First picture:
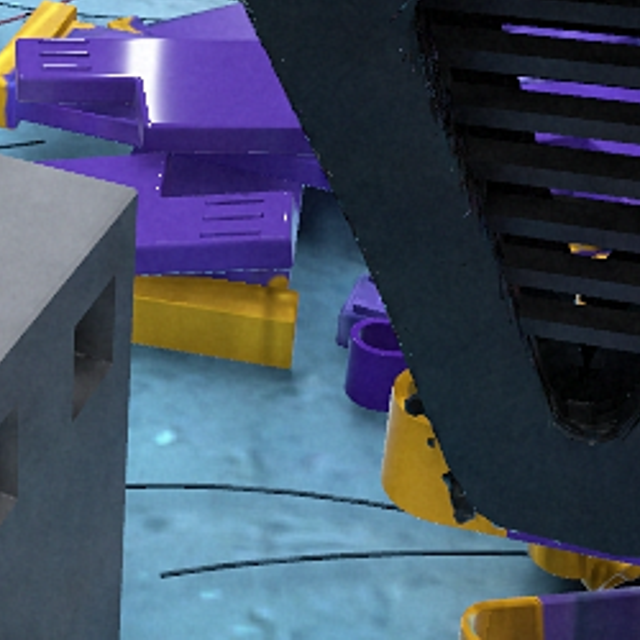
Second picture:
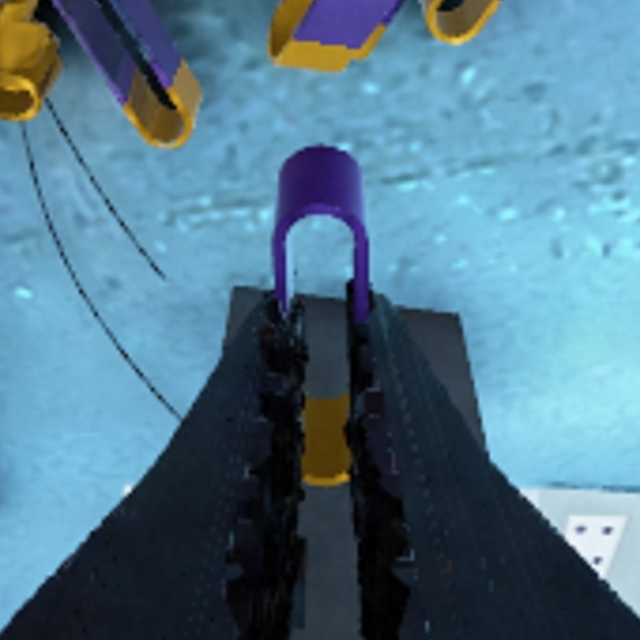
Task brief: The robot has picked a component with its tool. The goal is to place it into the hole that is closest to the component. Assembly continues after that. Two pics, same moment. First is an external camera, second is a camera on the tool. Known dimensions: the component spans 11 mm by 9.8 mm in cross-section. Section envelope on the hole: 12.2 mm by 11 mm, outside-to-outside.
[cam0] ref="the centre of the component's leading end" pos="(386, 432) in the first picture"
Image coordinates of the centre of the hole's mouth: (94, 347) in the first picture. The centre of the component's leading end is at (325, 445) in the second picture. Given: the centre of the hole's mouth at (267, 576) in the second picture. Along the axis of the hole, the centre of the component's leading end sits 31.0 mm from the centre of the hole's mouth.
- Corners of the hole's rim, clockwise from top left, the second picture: (233, 529), (307, 537), (305, 629), (223, 621)
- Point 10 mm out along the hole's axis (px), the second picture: (278, 530)
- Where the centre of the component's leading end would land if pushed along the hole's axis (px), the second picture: (287, 601)
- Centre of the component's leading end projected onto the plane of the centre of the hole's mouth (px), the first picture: (83, 339)

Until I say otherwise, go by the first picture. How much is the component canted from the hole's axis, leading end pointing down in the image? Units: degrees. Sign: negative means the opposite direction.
6

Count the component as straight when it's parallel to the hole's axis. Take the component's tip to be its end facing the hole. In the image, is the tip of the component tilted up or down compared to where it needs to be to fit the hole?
down

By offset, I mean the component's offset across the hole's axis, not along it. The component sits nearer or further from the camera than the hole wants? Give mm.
Nearer, 4 mm.

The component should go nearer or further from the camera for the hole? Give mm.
Further, 4 mm.

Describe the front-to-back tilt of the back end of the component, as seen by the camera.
Leaning away from the camera

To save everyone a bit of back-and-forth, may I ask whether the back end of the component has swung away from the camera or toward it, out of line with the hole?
Away
